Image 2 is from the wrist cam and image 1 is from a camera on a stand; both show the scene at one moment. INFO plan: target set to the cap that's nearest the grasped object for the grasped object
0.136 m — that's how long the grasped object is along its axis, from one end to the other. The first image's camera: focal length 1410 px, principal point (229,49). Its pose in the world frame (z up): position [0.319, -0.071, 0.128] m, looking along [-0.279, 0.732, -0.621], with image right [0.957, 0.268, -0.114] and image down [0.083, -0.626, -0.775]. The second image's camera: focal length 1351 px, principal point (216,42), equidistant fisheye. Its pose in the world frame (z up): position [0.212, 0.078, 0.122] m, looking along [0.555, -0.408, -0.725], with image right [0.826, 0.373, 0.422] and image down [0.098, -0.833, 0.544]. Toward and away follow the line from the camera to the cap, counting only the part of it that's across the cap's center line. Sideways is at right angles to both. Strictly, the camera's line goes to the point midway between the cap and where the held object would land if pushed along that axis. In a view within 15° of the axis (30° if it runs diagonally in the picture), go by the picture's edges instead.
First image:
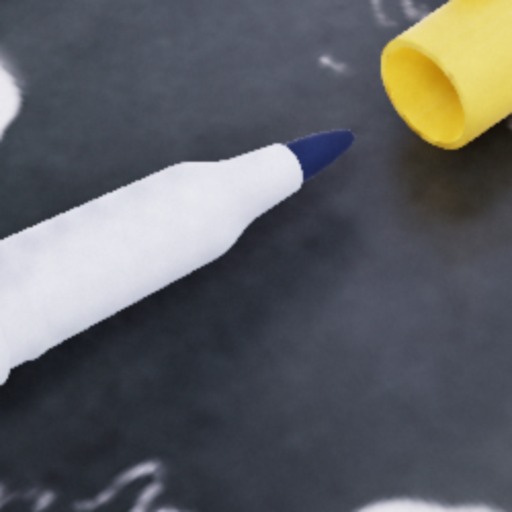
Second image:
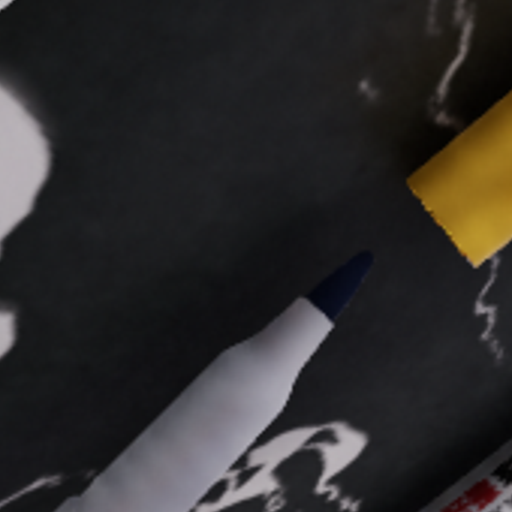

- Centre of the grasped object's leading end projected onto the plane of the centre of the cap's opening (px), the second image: (426,207)
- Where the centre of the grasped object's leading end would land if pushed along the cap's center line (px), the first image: (409,96)
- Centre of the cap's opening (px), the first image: (424,95)
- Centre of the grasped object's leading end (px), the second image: (371,252)

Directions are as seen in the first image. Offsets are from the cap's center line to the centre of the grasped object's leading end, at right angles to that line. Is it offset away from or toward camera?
Away

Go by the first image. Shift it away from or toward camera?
Toward

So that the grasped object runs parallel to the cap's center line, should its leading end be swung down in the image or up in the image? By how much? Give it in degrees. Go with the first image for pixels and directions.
Up, 7°

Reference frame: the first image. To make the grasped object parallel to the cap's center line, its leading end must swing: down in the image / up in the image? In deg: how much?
Up, 7°
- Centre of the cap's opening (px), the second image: (439,224)
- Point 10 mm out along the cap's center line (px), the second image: (358,289)
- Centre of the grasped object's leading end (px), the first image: (352,135)

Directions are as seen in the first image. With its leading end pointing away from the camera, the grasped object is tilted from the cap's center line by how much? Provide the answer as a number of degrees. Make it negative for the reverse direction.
9
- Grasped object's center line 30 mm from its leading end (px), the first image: (56,279)
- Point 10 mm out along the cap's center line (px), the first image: (338,154)
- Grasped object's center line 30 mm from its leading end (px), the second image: (157,480)

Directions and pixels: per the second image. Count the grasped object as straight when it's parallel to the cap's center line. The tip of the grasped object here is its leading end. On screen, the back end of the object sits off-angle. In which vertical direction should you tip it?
Up
